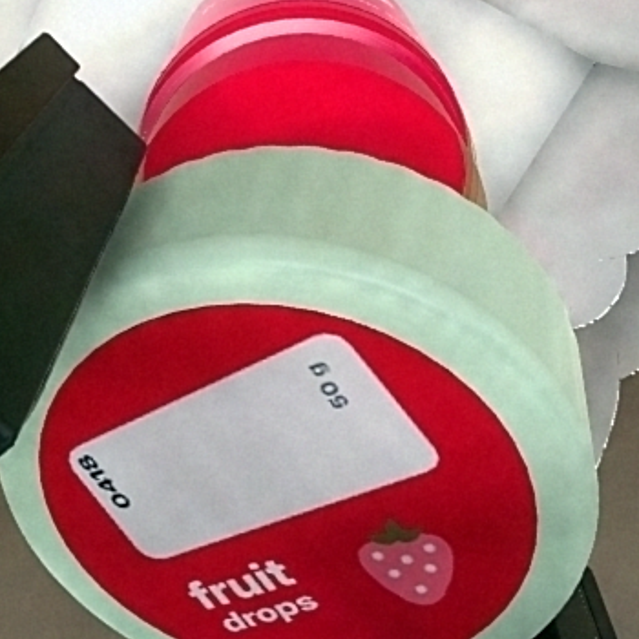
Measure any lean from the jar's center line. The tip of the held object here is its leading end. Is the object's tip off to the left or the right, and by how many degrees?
The right, 11°
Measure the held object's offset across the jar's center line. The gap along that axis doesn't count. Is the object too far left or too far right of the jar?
left
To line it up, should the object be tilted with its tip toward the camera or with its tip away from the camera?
Tilt it 8° with its tip away from the camera.
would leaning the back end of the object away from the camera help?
no
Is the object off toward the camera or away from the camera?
away from the camera
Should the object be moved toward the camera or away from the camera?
toward the camera
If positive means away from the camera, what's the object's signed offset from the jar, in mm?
+4.4 mm
